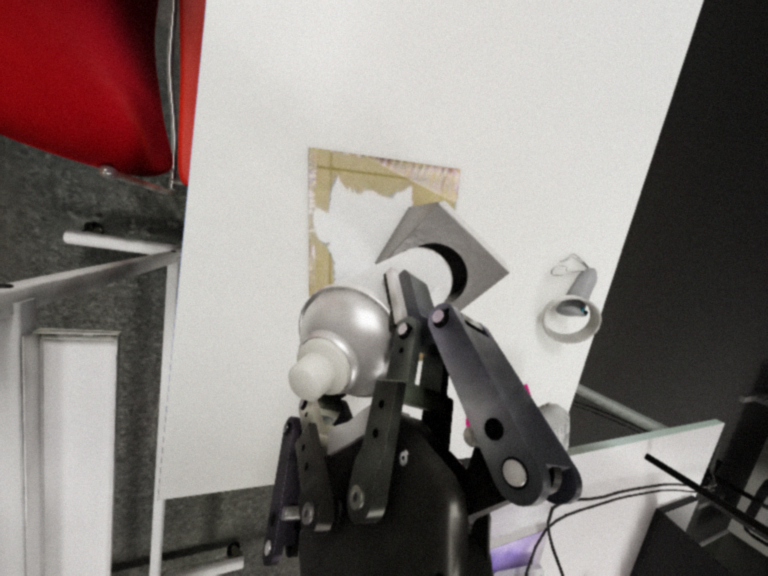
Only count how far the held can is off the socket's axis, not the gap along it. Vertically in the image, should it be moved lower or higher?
Higher

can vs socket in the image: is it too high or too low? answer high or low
low

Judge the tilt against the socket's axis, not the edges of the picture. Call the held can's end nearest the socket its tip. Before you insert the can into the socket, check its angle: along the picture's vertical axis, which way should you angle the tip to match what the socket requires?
Up

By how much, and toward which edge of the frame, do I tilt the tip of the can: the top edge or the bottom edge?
4° toward the top edge

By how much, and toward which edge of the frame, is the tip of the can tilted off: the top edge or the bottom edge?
4° toward the bottom edge

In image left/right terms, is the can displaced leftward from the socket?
Yes

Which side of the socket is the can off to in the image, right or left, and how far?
Left, 12.7 mm

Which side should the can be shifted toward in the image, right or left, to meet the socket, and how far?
Right, 12.7 mm

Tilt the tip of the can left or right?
Left
